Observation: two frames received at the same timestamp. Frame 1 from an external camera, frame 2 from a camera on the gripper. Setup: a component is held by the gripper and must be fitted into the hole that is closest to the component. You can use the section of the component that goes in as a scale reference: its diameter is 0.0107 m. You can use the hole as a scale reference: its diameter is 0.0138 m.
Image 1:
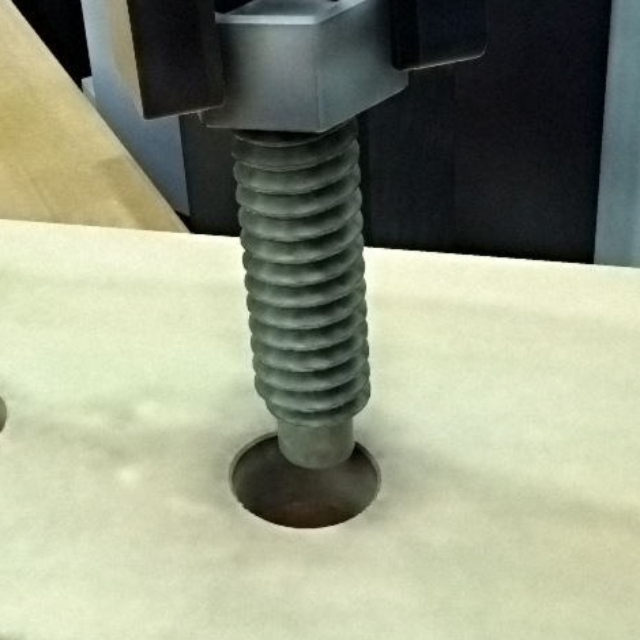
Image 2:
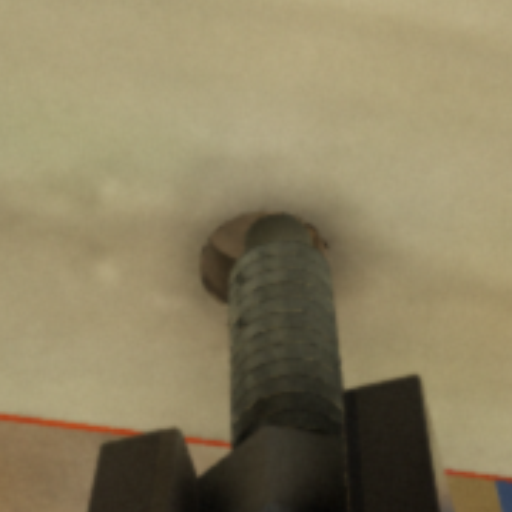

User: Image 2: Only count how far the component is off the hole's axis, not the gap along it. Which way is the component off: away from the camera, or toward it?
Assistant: toward
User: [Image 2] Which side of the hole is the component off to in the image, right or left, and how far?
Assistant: Right, 1.6 mm
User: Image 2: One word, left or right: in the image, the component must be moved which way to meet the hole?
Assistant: left
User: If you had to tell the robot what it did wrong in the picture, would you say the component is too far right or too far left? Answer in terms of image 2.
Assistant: I'd say it's too far right.
